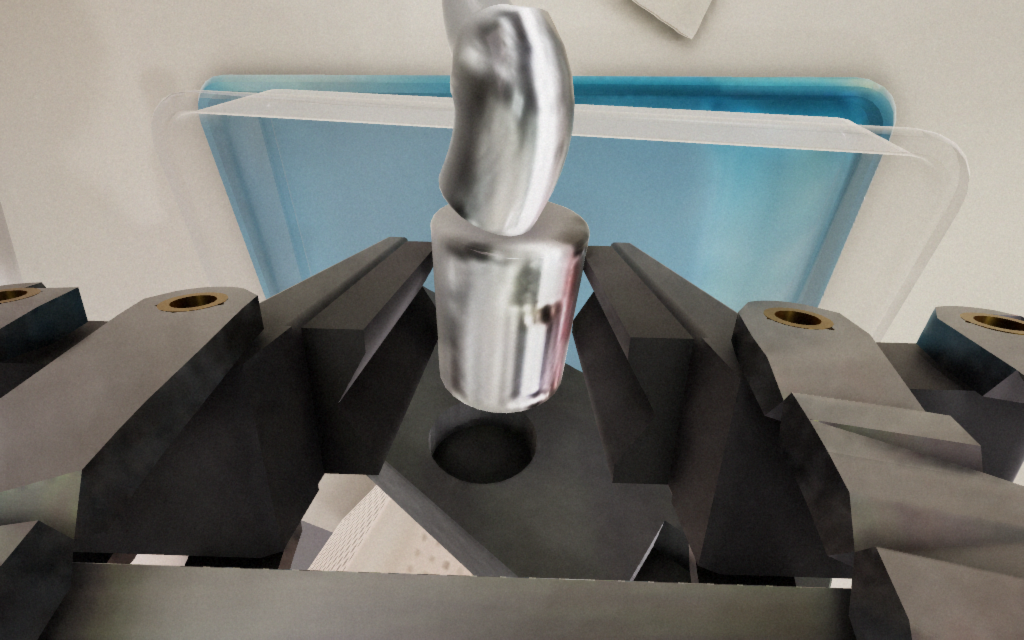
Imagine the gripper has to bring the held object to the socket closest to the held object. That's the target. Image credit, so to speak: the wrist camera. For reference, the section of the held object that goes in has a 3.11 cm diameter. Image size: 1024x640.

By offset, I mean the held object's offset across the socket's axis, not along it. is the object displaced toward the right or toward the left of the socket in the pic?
toward the right
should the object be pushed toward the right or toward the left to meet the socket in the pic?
toward the left
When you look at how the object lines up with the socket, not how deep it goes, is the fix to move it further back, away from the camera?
Yes
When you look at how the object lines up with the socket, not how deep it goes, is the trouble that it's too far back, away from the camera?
No
